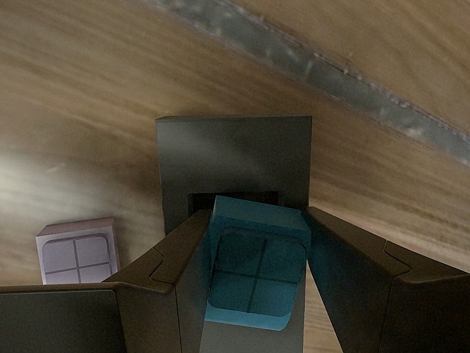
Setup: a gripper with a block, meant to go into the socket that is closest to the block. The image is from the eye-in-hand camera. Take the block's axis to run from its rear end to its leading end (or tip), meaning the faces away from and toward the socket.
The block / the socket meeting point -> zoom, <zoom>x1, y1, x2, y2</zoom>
<zoom>150, 133, 370, 353</zoom>
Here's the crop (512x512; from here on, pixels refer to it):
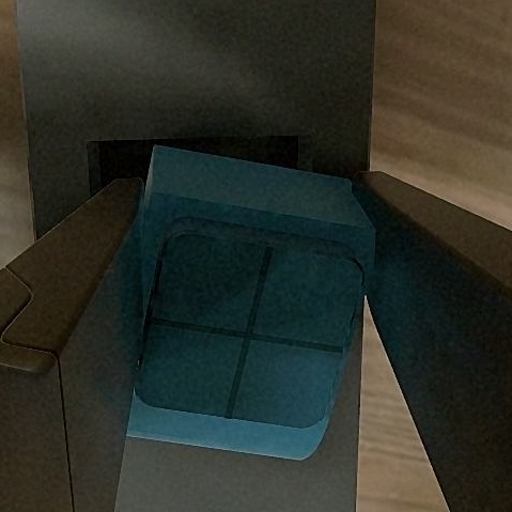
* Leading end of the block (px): (222, 295)
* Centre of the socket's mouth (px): (203, 286)
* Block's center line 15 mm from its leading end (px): (229, 348)
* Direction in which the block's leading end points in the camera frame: [-0.04, -0.26, 0.96]
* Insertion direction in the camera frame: [-0.02, -0.25, 0.97]
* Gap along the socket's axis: 1 mm
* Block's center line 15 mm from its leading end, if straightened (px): (227, 347)
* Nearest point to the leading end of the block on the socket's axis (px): (203, 289)
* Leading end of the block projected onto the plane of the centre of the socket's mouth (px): (221, 292)

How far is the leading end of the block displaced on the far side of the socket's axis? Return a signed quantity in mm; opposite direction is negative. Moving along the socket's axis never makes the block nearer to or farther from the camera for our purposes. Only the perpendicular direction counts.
1

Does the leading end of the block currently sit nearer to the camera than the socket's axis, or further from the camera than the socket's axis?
Further

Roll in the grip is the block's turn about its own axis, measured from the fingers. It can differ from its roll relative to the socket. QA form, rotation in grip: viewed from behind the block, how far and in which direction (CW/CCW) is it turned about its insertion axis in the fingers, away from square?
12° CW

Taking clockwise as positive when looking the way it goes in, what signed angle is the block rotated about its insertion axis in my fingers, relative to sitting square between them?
12°

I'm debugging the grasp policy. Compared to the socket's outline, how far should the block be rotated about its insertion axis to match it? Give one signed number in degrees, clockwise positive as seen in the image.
-13°

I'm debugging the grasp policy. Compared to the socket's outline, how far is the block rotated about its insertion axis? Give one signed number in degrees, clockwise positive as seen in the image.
13°
